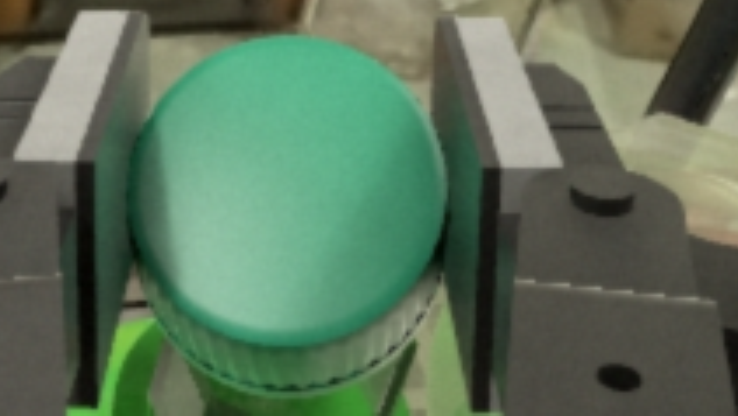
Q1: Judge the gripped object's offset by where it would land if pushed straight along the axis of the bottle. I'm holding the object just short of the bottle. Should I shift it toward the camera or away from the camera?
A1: I should shift it toward the camera.

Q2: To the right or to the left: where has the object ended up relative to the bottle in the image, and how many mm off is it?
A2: To the left, 4 mm

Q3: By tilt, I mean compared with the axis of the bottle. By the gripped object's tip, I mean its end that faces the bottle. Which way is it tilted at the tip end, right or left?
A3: right

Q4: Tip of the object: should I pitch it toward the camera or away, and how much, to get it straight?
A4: Toward, 25°

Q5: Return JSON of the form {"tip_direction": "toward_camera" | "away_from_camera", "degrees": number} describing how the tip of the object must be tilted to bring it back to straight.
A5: {"tip_direction": "toward_camera", "degrees": 25}
